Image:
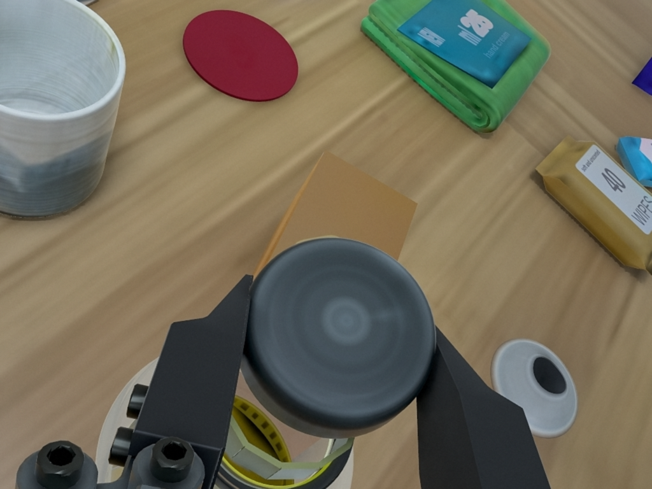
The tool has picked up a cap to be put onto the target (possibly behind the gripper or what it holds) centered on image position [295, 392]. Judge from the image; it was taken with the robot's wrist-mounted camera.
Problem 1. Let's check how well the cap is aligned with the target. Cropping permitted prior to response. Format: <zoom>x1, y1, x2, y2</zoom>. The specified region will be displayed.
<zoom>170, 129, 530, 489</zoom>
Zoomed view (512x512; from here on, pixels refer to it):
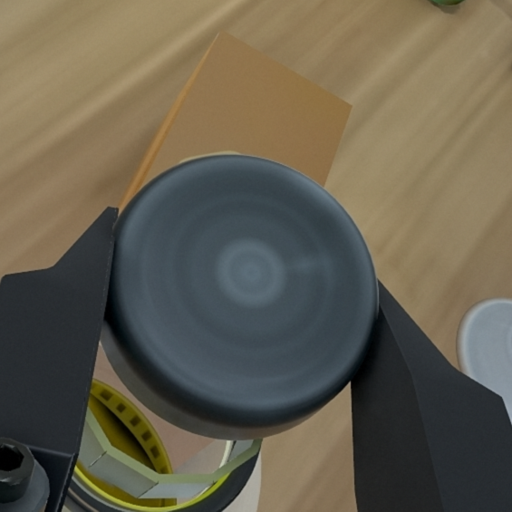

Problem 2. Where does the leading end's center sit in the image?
(228, 303)

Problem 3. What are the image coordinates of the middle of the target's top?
(178, 374)

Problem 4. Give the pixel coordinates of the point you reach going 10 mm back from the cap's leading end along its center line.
(245, 280)

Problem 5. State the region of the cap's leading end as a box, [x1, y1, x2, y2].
[92, 181, 357, 441]

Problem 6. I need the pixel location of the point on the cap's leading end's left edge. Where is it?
(92, 287)

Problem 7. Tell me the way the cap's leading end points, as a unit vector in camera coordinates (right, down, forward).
[-0.23, 0.44, 0.87]

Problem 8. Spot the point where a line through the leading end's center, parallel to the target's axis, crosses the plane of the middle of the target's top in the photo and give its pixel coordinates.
(187, 343)

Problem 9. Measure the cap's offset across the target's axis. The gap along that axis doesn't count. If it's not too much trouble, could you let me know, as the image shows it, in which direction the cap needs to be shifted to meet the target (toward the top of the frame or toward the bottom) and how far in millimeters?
Toward the bottom of the frame, 5.5 mm

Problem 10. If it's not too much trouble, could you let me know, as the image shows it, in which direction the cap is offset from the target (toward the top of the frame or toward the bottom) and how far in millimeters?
Toward the top of the frame, 5.5 mm

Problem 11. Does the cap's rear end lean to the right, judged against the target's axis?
No

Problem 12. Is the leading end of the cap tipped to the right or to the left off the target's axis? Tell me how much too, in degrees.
Right, 9°

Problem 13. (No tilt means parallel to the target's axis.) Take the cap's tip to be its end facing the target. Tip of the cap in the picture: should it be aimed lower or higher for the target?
lower
